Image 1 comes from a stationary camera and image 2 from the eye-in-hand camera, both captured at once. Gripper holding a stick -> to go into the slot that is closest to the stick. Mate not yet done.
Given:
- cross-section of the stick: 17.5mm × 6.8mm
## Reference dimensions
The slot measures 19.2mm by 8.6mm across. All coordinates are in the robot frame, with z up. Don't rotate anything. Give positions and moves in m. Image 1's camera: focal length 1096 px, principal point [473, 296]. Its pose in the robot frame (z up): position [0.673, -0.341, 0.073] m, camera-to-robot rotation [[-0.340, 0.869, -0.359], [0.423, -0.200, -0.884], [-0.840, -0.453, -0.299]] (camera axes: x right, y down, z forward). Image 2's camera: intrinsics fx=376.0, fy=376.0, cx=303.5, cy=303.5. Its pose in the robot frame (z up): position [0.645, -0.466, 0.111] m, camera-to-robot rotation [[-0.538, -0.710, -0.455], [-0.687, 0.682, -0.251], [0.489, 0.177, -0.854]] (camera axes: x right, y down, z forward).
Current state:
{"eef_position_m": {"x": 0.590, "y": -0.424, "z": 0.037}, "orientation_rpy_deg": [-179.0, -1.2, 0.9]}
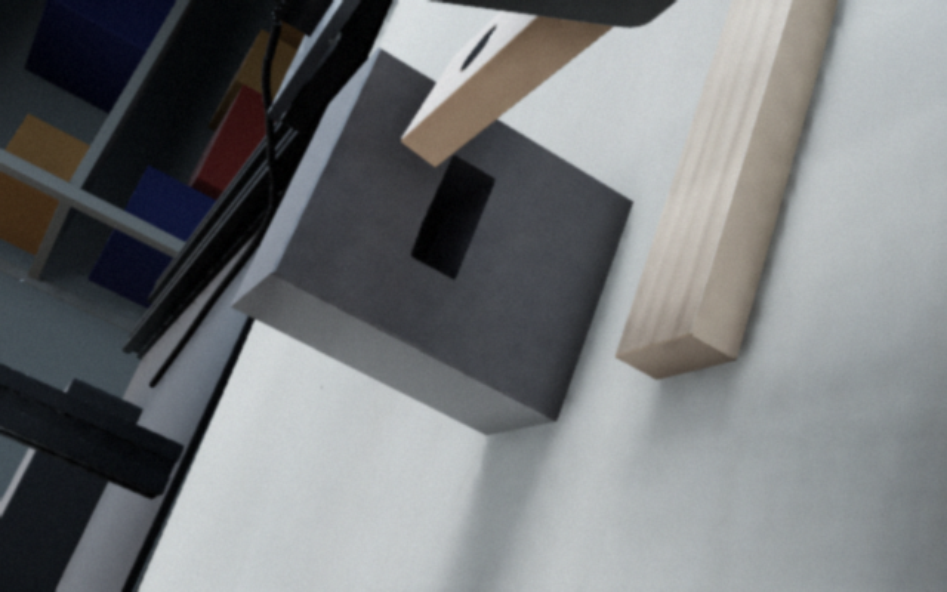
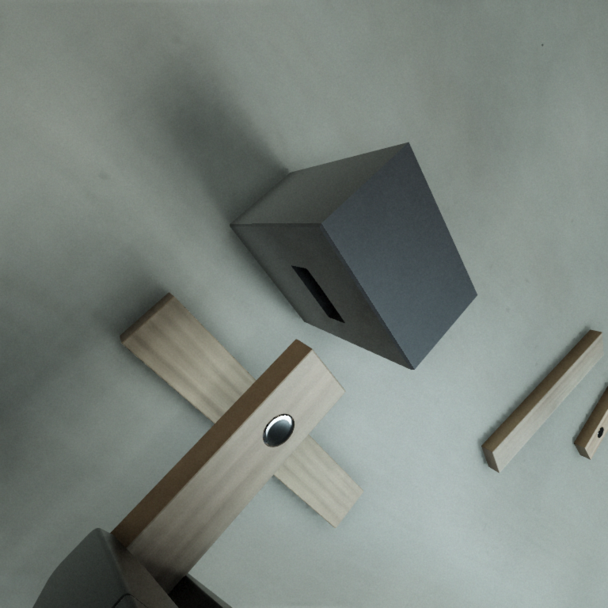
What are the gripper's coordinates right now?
{"x": 0.590, "y": -0.424, "z": 0.037}
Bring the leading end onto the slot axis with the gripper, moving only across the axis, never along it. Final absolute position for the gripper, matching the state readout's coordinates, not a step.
{"x": 0.598, "y": -0.424, "z": 0.026}
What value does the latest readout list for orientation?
[-179.0, -1.2, 0.9]
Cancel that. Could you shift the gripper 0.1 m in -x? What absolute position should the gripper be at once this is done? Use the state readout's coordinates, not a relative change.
{"x": 0.490, "y": -0.424, "z": 0.037}
